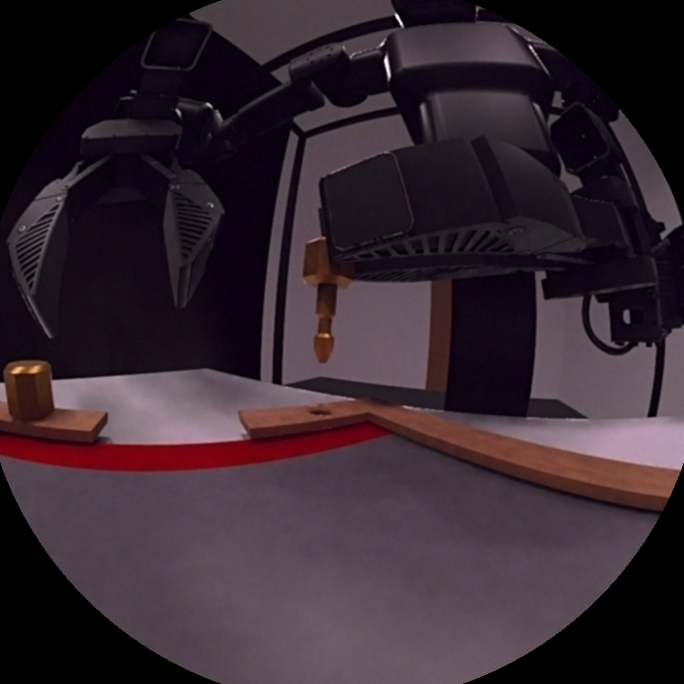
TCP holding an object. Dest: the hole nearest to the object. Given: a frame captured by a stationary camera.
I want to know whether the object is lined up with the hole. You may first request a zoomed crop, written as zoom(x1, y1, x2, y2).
zoom(250, 250, 440, 440)
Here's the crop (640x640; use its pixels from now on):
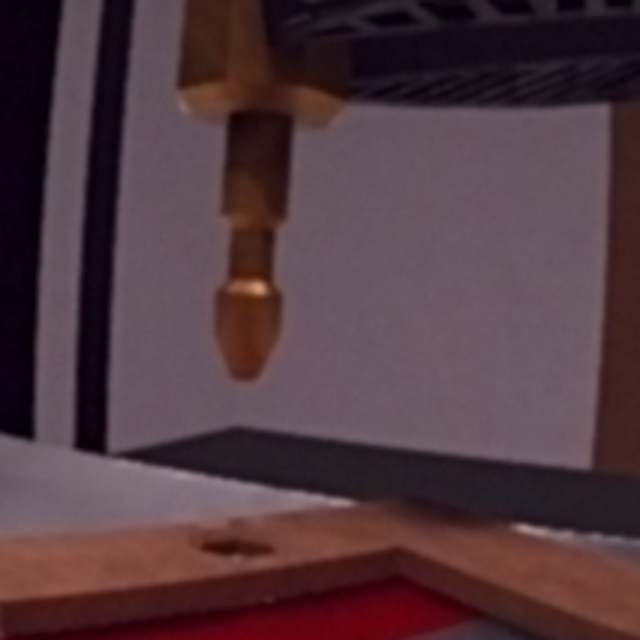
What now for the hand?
It's lined up and straight, so guide it straight in.
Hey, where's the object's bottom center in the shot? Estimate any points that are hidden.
[244, 380]
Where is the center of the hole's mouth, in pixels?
[237, 541]
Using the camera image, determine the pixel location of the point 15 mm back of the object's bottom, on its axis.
[254, 210]
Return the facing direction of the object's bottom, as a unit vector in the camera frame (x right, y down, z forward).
[-0.06, 1.00, 0.00]
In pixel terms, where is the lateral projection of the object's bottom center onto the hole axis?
[245, 380]
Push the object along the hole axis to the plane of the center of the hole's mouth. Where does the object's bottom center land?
[237, 541]
